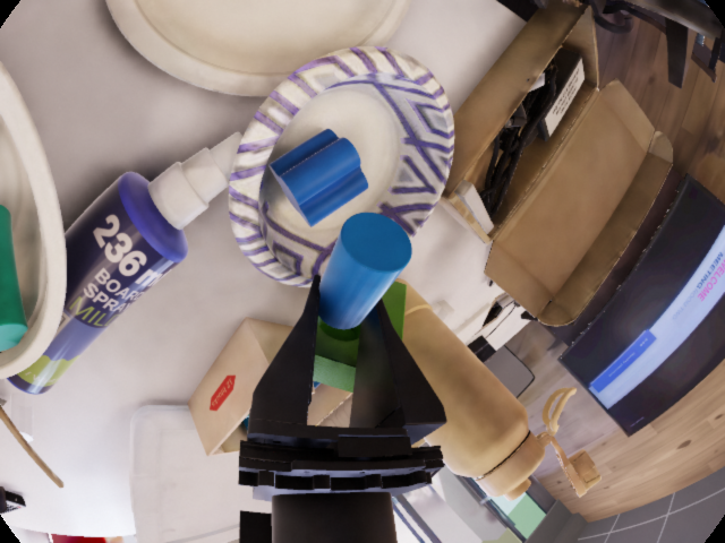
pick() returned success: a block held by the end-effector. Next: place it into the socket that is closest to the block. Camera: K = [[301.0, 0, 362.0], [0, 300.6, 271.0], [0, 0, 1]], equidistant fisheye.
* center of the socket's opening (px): (341, 322)
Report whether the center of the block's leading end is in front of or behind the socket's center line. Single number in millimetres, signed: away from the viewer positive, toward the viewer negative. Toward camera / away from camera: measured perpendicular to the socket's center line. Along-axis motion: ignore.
-15.2
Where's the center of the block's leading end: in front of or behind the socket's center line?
in front
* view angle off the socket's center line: 45°
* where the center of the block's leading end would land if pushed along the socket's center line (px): (330, 337)
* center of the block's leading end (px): (340, 304)
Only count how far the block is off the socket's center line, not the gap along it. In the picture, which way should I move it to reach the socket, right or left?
right
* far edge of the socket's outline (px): (346, 306)
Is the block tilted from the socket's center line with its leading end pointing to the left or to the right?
left
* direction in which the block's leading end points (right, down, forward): [-0.30, 0.52, 0.80]
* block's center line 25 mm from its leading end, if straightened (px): (352, 268)
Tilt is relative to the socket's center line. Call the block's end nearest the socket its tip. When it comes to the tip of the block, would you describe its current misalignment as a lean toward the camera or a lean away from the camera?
Away
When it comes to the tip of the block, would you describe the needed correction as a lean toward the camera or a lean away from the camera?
Toward
